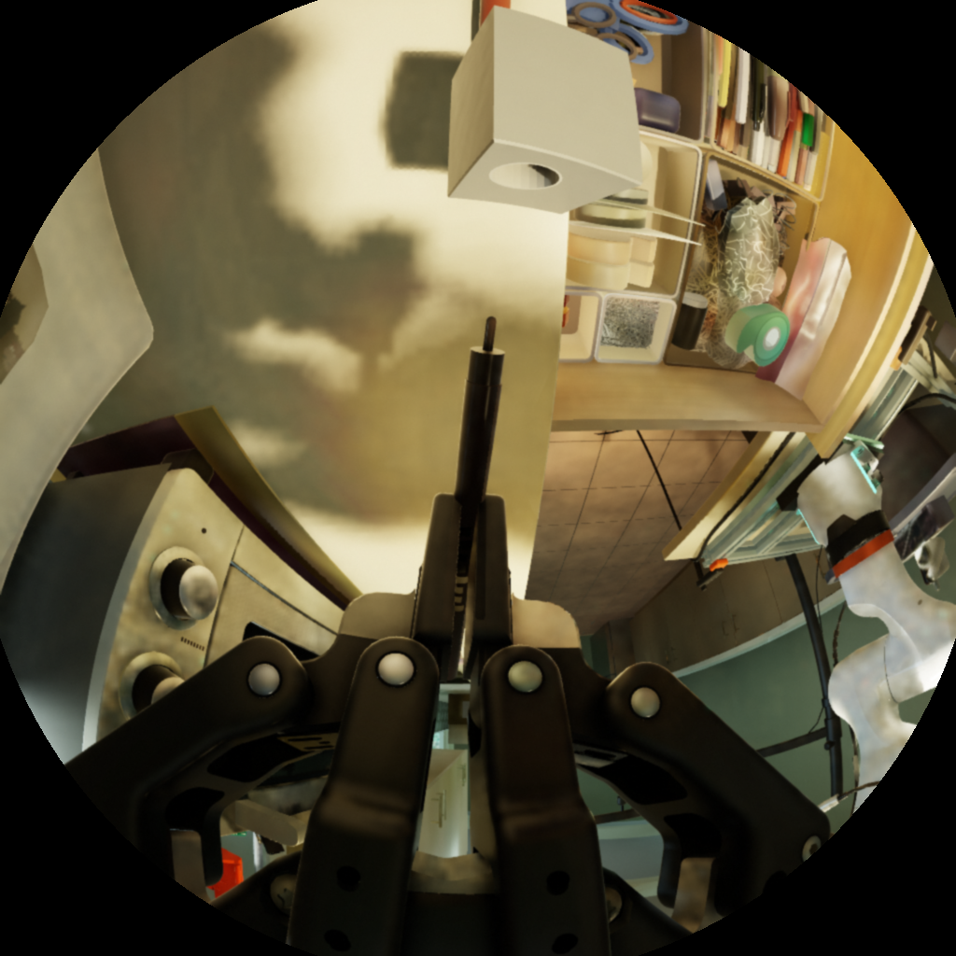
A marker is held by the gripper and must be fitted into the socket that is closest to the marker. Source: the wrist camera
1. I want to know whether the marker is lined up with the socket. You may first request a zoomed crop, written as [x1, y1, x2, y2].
[190, 0, 650, 460]
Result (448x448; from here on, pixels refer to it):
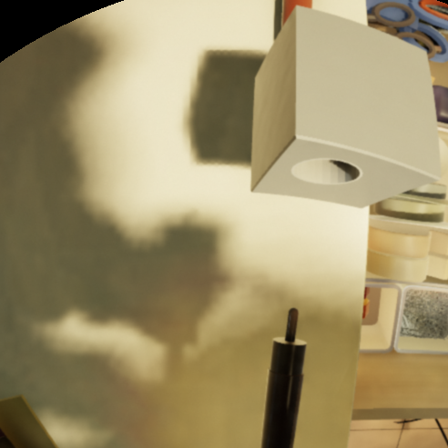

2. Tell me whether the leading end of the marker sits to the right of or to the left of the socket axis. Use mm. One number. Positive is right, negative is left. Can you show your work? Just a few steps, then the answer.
Leading end at [294, 307], socket at [326, 172]
Gap along the axis ≈ 27.5 mm
Pushed straight in, it lands at [296, 170]
Its miss has a component of 30.5 px left
Scale that way ≈ 5.51 px/mm
Offset = 30.5 / 5.51 = 5.5 mm
Answer: -5.5

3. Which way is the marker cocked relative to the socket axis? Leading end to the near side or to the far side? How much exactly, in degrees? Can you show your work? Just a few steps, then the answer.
If it were straight, the marker would be seen about 89° from end-on
It's seen about 95° from end-on
Its rear end leans 95 - 89 = 6° to the far side, so its leading end points to the near side
Answer: 6° to the near side

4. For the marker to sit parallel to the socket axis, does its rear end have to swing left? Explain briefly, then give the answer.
Leading end at [294, 307]
20 mm back along its center line: [281, 406]
If it were straight, that would be at [291, 410]
The difference has a component of 10.7 px left
At about 5.03 px/mm, that's 10.7 / 5.03 = 2.1 mm
Its rear end leans asin(2.1 / 20) = 6° that way, so its leading end points right
Answer: No

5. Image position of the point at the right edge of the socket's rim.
[360, 174]

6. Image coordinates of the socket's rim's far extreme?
[325, 183]

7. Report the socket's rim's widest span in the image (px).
66

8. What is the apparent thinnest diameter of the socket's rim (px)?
24

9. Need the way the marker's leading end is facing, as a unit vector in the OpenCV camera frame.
[0.11, -0.84, -0.53]
